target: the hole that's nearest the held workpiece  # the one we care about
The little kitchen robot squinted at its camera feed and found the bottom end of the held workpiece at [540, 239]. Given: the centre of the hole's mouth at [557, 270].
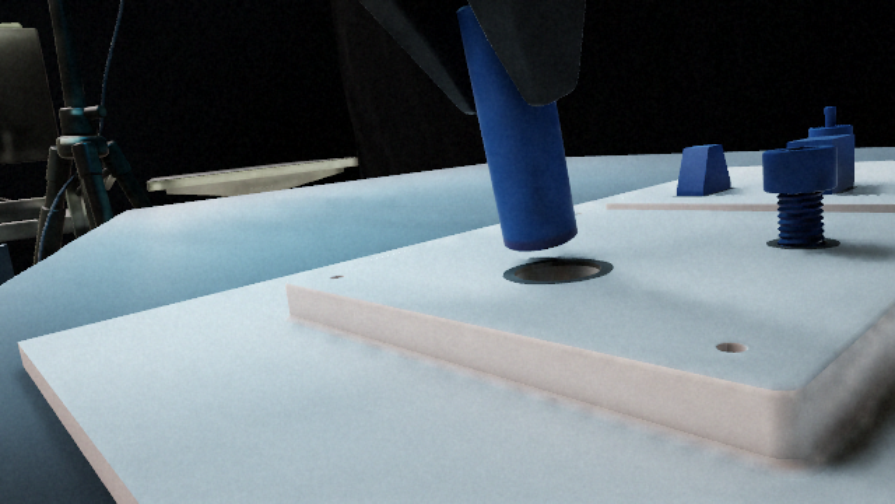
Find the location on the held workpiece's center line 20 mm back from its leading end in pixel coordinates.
[524, 148]
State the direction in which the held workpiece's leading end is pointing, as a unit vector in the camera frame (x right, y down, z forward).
[0.22, 0.93, 0.29]
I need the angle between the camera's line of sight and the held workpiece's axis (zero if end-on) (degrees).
73
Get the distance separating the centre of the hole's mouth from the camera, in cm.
12.5 cm
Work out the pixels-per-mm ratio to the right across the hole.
5.1
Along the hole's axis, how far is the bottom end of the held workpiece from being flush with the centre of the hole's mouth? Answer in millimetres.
4.6 mm
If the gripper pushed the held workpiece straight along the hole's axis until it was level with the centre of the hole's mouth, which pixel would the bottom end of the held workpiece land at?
[542, 260]
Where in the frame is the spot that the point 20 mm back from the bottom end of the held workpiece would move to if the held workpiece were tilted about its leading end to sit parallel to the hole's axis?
[533, 146]
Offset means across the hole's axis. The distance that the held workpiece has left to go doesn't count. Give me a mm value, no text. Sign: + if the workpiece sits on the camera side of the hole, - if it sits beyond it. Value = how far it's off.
-11.3
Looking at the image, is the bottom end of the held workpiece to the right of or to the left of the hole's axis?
Left
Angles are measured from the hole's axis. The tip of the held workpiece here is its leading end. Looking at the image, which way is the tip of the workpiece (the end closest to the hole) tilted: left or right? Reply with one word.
right
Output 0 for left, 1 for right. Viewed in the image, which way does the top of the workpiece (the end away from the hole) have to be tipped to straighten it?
1
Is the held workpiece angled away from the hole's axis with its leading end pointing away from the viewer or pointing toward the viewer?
Away
